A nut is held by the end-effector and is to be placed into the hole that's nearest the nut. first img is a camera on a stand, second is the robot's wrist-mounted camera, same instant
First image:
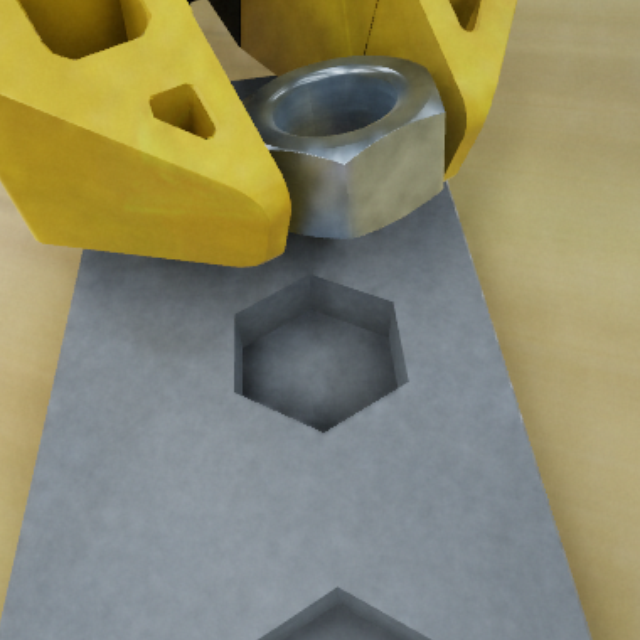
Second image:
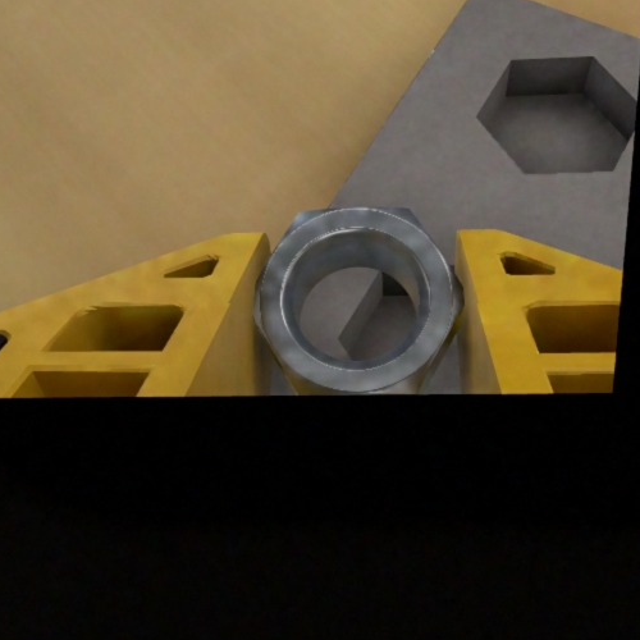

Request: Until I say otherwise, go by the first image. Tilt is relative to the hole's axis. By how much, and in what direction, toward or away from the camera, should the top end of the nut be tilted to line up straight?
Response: 8° toward the camera
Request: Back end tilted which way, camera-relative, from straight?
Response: Away from the camera.
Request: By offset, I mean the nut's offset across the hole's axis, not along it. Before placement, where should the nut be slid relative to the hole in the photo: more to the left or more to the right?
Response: It should be slid more to the left.
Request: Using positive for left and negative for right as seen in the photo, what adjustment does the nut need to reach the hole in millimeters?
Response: +3.9 mm
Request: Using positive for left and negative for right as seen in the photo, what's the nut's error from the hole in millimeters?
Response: -3.9 mm
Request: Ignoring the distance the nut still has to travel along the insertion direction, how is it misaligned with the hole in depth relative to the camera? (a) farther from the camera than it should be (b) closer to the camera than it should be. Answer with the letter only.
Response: a
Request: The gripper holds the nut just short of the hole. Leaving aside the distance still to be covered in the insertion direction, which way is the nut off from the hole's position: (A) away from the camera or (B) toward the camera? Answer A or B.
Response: A
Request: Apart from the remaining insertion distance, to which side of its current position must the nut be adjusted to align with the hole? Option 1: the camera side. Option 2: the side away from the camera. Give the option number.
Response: 1
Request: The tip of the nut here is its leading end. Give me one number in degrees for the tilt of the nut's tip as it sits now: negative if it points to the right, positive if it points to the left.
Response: -6°
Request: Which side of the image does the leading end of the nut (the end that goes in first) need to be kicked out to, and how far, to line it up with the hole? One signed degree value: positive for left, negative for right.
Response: 6°
